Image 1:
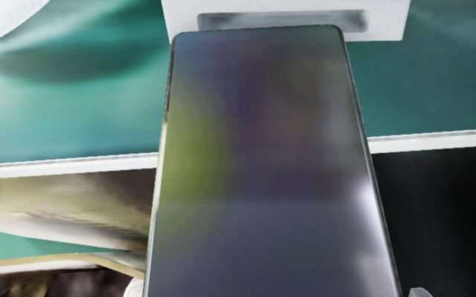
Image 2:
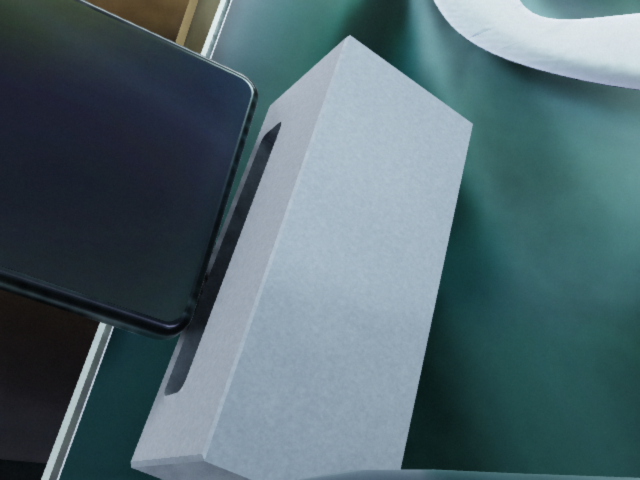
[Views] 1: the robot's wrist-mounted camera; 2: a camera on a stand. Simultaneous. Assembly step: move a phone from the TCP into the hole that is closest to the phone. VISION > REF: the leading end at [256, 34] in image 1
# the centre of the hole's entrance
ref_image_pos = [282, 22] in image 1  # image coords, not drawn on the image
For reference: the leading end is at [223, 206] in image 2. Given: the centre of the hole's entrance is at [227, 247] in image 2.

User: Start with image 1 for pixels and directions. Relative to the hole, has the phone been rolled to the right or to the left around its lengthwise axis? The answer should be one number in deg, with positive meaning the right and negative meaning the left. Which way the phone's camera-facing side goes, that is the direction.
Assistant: 1
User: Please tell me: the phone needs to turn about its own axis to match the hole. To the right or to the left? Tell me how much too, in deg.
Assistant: Left, 1 deg
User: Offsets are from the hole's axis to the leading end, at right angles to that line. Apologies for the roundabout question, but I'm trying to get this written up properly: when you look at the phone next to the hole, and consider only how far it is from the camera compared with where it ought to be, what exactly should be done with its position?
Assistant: Move it closer to the camera
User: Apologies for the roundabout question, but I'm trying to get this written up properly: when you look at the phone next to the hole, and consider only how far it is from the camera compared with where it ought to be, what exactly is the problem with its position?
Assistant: It's too far from the camera
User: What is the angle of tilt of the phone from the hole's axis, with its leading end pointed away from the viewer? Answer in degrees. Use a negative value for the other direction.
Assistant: -7
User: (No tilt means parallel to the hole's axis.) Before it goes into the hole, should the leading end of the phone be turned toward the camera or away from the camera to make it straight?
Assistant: away
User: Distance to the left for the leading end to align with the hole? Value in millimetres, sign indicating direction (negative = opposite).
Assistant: -10.6
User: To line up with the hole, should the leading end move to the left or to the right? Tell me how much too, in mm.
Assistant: Right, 10.6 mm
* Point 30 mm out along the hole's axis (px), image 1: [281, 65]
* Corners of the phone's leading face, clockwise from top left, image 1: [176, 30], [336, 21], [334, 39], [179, 47]
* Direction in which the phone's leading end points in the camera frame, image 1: [-0.01, -0.80, 0.59]
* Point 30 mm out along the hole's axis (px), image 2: [108, 183]
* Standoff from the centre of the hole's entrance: 3.4 mm
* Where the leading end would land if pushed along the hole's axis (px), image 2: [235, 213]
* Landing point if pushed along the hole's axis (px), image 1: [256, 30]
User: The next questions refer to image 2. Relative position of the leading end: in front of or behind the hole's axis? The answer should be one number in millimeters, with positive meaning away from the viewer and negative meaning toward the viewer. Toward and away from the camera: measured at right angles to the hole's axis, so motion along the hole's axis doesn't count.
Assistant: 8.0
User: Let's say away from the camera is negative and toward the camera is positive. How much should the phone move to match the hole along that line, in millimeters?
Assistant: +8.0 mm
